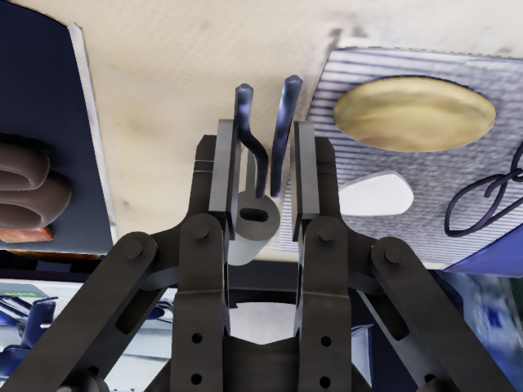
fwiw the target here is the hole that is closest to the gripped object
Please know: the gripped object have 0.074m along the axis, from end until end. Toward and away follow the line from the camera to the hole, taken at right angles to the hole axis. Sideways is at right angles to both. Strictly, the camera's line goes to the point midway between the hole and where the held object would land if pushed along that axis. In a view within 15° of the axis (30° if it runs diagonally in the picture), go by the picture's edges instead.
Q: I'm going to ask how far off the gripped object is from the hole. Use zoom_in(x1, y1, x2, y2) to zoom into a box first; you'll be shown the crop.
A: zoom_in(200, 110, 340, 250)
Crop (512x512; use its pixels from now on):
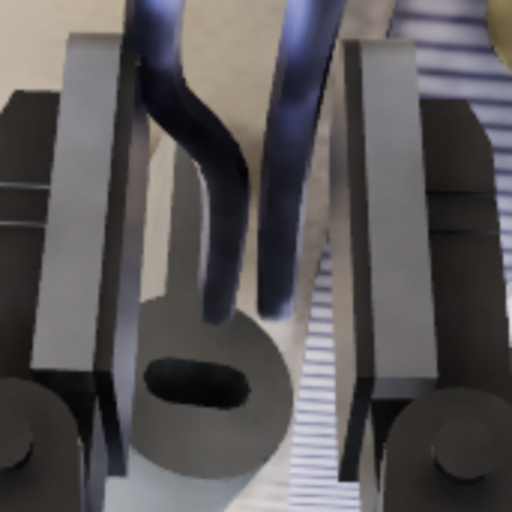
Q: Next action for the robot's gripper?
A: Tilt the gripped object's back end 13° right and 8° farther from the camera, pivoting on its leading end. Move the gripped object 3.8 mm closer to the camera. Then slide it straight in.
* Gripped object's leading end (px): (244, 316)
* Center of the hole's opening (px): (197, 383)
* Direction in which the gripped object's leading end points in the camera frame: [-0.04, 0.48, 0.88]
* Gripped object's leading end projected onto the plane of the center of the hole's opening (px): (212, 363)
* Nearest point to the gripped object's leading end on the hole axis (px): (229, 337)
